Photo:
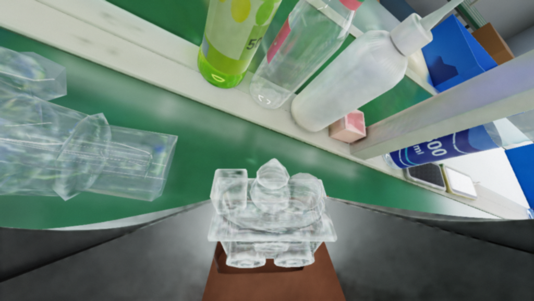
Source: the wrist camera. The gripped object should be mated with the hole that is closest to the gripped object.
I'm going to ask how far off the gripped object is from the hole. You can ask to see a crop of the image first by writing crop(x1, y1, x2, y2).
crop(120, 41, 380, 301)
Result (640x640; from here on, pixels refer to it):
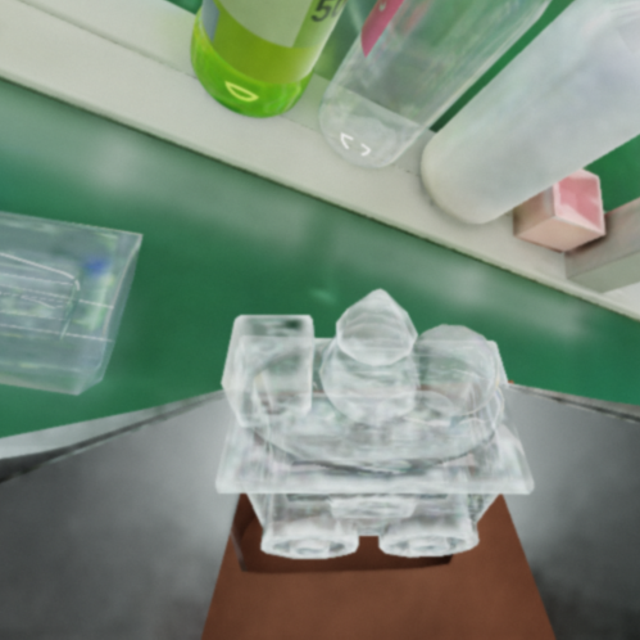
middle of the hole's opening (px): (346, 497)
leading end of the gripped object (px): (366, 487)
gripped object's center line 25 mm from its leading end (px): (367, 448)
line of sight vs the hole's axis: 28°
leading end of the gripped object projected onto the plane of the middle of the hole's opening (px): (367, 494)

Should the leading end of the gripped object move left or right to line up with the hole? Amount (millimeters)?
left, 5.7 mm

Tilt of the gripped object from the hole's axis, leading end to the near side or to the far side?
far side

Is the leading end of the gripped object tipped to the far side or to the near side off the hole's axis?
far side

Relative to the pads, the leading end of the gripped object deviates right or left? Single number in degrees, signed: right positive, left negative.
+1
